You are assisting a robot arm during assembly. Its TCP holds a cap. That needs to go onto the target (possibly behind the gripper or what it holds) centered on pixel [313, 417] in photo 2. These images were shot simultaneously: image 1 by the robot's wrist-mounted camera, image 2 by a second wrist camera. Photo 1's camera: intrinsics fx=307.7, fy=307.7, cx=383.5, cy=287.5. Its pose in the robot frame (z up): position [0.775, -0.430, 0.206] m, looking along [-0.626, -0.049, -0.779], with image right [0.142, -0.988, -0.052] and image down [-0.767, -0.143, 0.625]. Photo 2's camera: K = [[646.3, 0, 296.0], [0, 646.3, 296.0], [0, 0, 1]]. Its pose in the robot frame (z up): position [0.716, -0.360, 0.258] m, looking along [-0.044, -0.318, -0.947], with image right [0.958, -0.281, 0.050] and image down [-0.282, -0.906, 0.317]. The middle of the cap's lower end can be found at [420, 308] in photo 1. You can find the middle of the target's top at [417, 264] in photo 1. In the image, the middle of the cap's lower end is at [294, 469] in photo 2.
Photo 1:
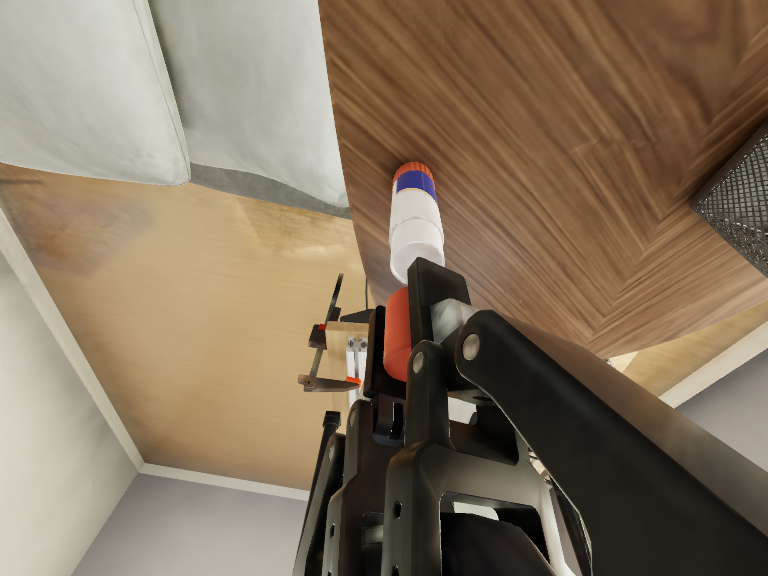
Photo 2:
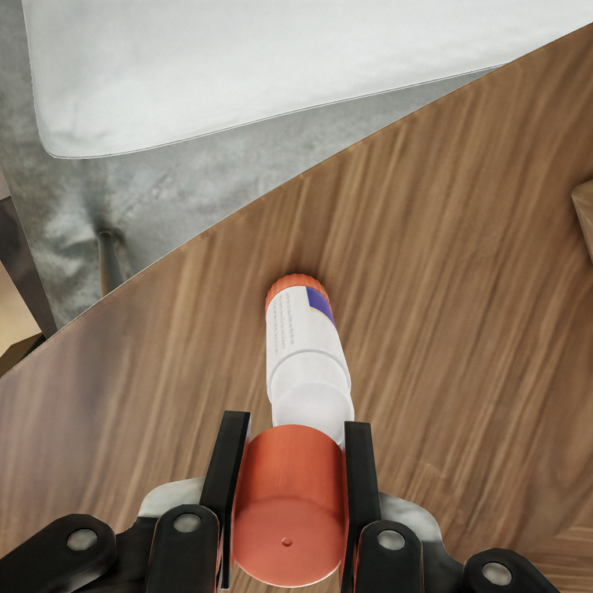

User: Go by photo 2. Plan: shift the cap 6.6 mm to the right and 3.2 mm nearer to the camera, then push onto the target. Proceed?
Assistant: Not yet. Tilt the cap's tail end 6.4° to the right and 2.4° nearer to the camera, pivoting on its leading end. Then make that move, and push it straight on.
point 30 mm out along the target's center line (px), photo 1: [420, 313]
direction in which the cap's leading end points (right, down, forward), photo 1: [0.05, -0.71, 0.70]
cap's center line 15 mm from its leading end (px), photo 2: [290, 509]
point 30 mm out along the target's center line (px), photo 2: [322, 480]
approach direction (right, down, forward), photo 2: [-0.05, -0.32, 0.95]
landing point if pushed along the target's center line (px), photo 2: [290, 430]
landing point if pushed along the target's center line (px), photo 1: [418, 278]
